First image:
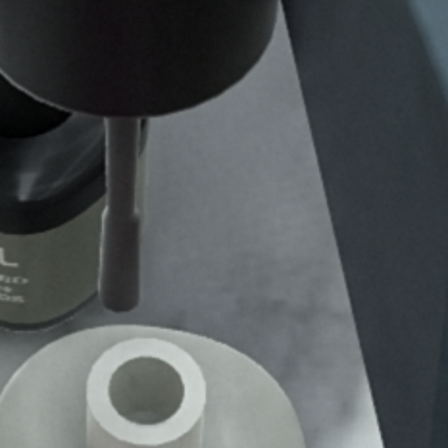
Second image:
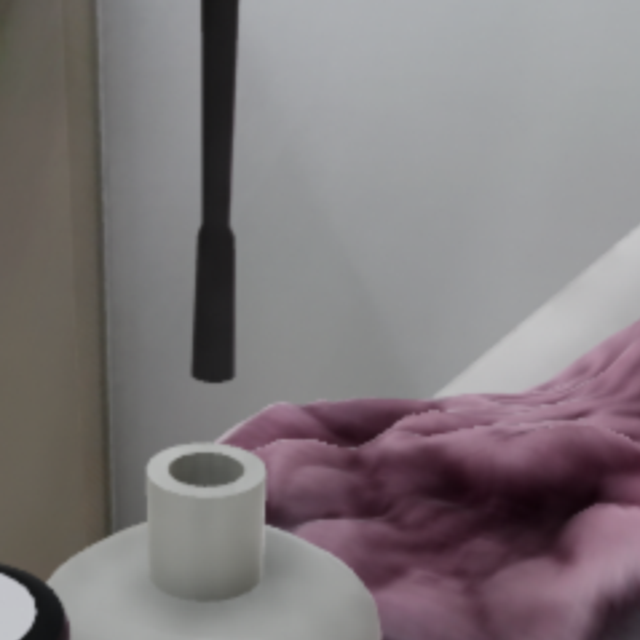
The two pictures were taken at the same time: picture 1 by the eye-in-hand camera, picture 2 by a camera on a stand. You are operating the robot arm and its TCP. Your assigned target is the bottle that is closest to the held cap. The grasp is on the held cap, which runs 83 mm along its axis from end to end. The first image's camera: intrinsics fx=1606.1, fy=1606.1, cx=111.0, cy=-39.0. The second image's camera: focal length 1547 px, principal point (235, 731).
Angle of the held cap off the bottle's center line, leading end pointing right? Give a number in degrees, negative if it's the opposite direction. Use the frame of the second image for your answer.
0
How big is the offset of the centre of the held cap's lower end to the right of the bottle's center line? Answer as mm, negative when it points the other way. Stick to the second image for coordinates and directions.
0.6
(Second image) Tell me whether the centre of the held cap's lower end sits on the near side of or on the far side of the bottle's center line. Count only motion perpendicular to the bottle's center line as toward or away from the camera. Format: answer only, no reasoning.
near side
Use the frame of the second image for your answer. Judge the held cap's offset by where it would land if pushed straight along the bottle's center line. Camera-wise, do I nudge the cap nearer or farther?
farther
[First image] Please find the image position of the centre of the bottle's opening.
(146, 390)
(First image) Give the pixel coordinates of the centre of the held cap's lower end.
(120, 293)
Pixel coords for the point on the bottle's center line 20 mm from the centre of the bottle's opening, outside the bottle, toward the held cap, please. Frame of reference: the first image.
(152, 269)
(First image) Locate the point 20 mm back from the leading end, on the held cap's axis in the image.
(122, 157)
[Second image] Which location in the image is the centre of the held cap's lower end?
(213, 373)
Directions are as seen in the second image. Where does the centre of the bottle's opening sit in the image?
(206, 469)
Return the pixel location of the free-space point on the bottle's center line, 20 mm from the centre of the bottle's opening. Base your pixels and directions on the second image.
(208, 257)
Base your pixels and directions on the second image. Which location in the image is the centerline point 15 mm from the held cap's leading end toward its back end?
(216, 198)
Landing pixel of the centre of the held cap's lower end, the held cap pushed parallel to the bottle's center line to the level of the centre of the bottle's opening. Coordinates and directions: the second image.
(212, 490)
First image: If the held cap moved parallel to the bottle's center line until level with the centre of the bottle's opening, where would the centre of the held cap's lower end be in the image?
(118, 359)
